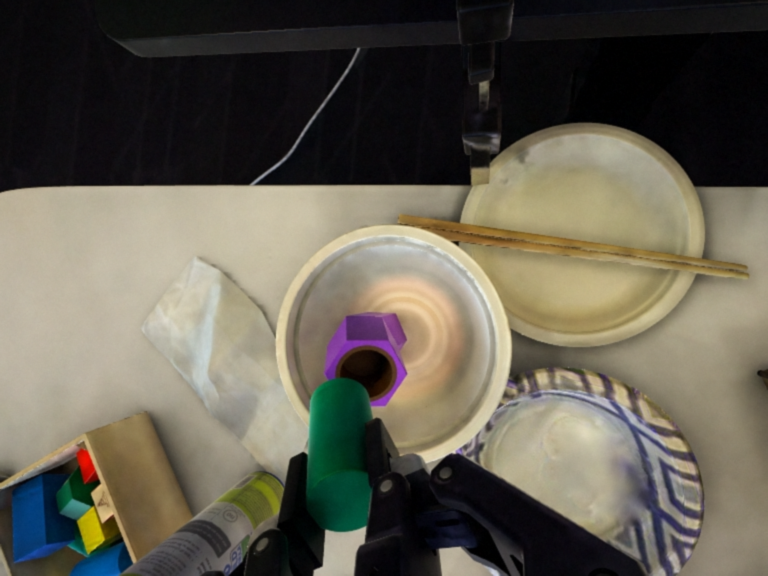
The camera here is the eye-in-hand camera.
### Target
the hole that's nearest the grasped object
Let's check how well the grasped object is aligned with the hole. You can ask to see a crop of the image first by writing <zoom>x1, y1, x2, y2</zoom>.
<zoom>200, 320, 430, 550</zoom>
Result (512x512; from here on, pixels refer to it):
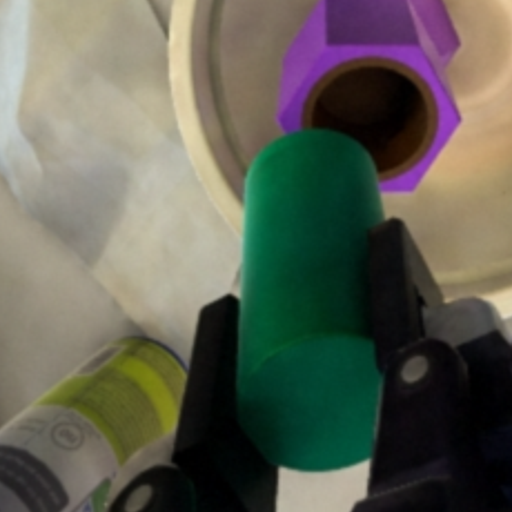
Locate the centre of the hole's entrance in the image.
x=370, y=120
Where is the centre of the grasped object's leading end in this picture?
x=311, y=184
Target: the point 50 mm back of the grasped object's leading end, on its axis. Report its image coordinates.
x=325, y=361
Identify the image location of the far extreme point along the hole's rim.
x=372, y=174
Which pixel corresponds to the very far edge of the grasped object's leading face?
x=314, y=238
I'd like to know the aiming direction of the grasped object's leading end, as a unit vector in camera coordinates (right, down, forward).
[-0.15, -0.34, 0.93]
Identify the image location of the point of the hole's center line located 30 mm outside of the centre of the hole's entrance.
x=377, y=179
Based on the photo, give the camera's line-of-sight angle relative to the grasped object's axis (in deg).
35.8 deg
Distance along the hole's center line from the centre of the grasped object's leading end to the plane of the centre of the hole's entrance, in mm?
30.6 mm
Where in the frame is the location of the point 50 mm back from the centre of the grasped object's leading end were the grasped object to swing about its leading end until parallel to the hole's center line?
x=307, y=336
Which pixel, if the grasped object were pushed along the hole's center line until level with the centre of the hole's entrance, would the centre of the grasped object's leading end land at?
x=313, y=123
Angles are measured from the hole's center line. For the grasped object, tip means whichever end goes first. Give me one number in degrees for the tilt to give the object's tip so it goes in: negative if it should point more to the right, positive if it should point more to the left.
-3.2°
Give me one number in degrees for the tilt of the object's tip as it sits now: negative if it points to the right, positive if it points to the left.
+3.2°
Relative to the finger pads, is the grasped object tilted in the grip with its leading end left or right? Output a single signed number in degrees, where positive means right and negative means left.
-0.3
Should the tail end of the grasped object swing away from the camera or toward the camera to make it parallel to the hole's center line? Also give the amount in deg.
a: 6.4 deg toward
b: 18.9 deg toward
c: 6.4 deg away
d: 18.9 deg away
a
